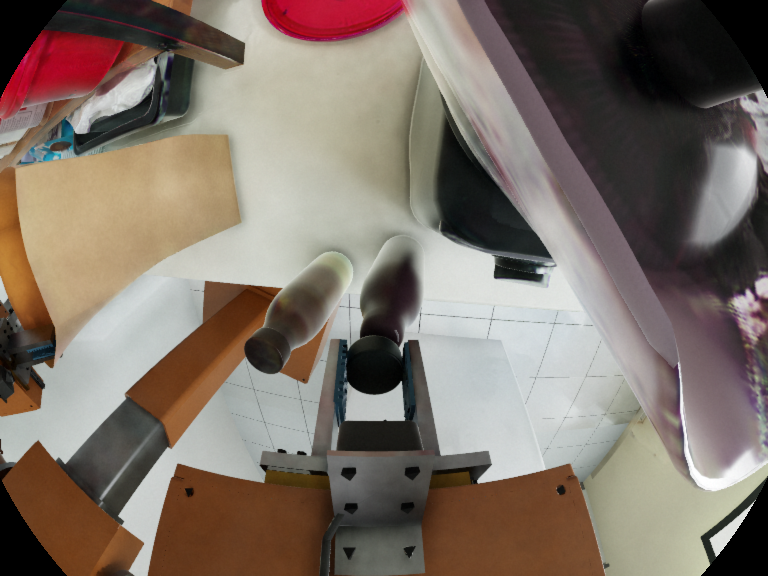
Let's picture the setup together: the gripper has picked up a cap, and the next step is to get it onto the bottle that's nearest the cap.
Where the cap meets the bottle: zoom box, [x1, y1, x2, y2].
[310, 310, 410, 410]
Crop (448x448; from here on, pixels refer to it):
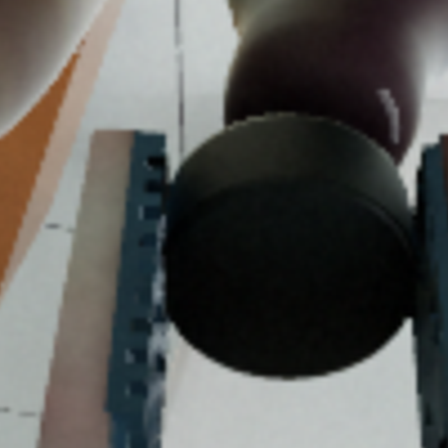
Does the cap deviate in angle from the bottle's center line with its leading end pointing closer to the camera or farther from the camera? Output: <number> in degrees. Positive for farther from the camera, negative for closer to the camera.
3
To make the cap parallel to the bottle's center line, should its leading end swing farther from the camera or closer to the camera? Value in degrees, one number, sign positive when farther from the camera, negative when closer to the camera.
-3
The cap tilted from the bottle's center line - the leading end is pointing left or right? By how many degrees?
9 degrees left
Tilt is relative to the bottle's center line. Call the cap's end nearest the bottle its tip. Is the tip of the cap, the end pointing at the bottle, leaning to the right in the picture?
No
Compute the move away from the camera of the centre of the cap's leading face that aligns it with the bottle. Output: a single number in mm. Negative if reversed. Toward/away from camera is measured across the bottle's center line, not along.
-6.8
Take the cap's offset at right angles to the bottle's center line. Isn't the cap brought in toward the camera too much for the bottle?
No
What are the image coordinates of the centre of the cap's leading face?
(287, 215)
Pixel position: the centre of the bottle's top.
(313, 139)
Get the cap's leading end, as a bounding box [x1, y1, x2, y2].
[165, 112, 410, 308]
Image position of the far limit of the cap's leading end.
(263, 307)
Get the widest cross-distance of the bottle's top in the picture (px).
161
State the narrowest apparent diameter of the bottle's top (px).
132
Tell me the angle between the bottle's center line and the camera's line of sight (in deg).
34
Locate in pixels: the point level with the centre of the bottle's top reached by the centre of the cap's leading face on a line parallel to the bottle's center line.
(298, 178)
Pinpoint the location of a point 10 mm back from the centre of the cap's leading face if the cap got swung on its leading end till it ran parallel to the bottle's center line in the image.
(274, 263)
